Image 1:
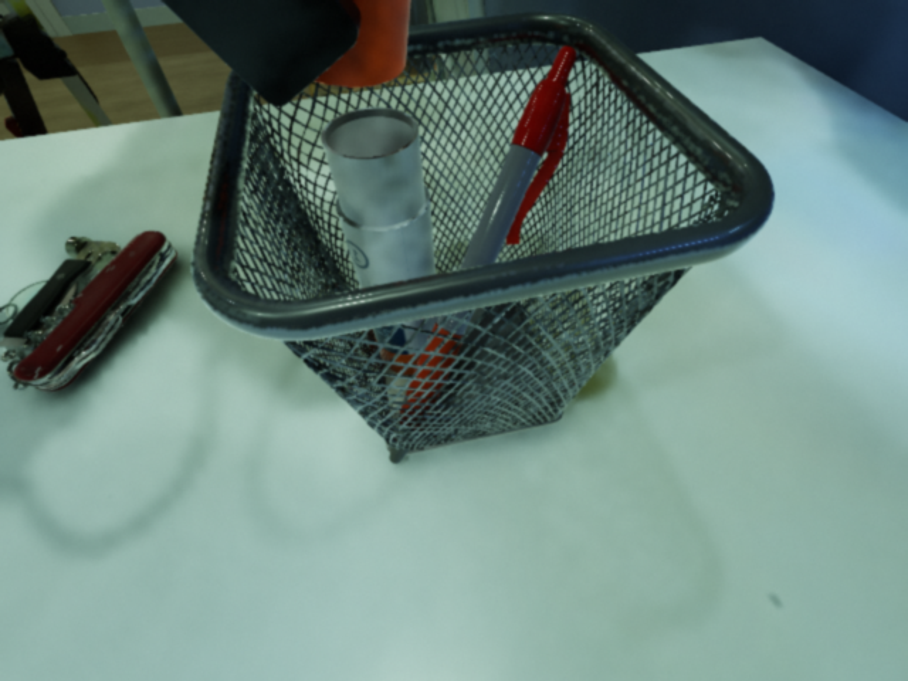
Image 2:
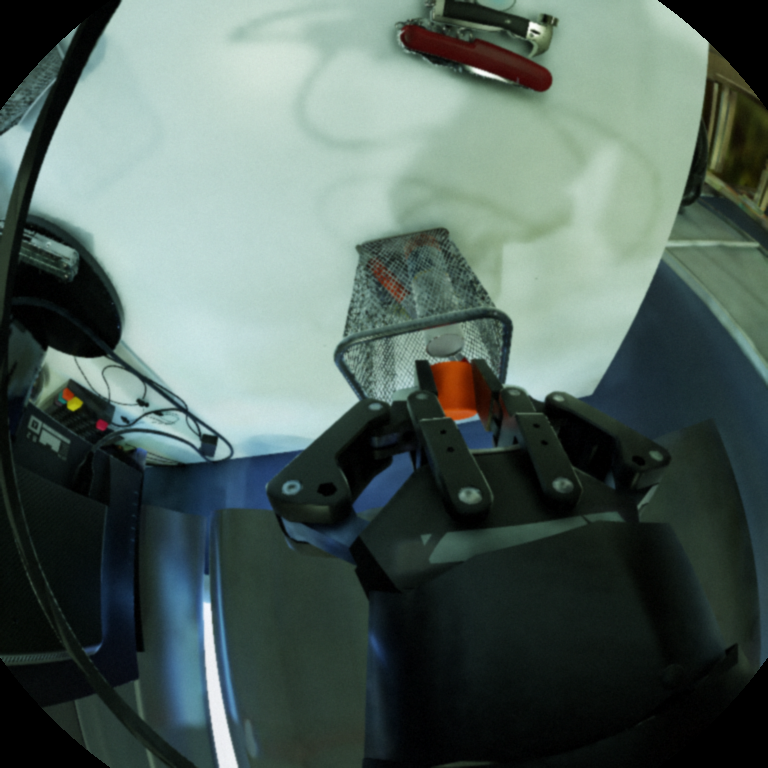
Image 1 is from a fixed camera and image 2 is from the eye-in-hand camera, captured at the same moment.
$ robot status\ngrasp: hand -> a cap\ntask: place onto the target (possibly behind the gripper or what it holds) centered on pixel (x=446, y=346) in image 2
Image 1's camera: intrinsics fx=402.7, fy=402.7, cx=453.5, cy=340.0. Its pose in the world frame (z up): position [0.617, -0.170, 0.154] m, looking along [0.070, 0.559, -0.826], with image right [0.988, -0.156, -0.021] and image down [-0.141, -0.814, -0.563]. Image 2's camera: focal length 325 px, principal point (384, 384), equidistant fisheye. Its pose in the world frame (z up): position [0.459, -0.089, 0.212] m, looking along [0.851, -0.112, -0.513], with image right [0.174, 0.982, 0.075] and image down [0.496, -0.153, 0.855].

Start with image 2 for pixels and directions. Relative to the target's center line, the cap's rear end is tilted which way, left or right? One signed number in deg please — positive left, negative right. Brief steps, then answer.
Leading end at (447, 370)
20 mm back along its center line: (451, 406)
If it were straight, that would be at (454, 403)
The difference has a component of 3.9 px left
At about 1.93 px/mm, that's 3.9 / 1.93 = 2.0 mm
Its rear end leans asin(2.0 / 20) = 6° that way, so its leading end points right
So: +6
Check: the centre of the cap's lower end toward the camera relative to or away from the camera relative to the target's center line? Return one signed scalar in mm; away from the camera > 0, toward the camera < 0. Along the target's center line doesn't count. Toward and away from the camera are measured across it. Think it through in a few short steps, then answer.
Image 2: leading end at (447, 370), target at (446, 346)
Image 1: leading end at (338, 50), target at (370, 131)
Let g be the gap along the axis, d the offset away from image 2's camera, and s the offset to the right in image 2
s ≈ -2.0 mm
In image 2 it looks 12.6 mm out along the axis: 0.81 g + 0.58 d = 12.6
In image 1 it looks -3.2 mm across the axis (right is positive): 1.0 d - 0.05 s = -3.2
Solving: g = 17.9 mm, d = -3.3 mm
So: -3.3
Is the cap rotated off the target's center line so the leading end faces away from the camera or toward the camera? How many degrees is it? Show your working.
Leading end at (447, 370)
20 mm back along its center line: (451, 406)
If it were straight, that would be at (454, 403)
The difference has a component of 3.3 px away from the camera
At about 0.84 px/mm, that's 3.3 / 0.84 = 3.9 mm
Its rear end leans asin(3.9 / 20) = 11° that way, so its leading end points toward the camera
So: toward, 11°
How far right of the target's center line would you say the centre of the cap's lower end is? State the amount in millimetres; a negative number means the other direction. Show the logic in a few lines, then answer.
Leading end at (447, 370), target at (446, 346)
Gap along the axis ≈ 17.9 mm
Pushed straight on, it lands at (442, 344)
Its miss has a component of 3.4 px left
Scale that way ≈ 1.74 px/mm
Offset = 3.4 / 1.74 = 2.0 mm
So: -2.0
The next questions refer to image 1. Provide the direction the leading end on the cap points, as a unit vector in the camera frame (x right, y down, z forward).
[-0.20, 0.51, 0.84]
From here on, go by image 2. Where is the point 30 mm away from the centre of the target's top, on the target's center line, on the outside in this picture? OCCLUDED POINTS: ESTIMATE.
(456, 391)
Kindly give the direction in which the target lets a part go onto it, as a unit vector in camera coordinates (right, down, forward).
[-0.07, -0.85, 0.51]
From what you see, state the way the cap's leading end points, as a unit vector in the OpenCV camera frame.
[-0.03, -0.95, 0.32]
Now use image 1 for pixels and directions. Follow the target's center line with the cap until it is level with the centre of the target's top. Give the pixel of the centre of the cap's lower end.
(357, 137)
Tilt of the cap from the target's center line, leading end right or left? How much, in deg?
left, 12°
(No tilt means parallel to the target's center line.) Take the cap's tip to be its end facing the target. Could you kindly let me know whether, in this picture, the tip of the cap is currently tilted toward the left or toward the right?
The tip is tilted toward the left.
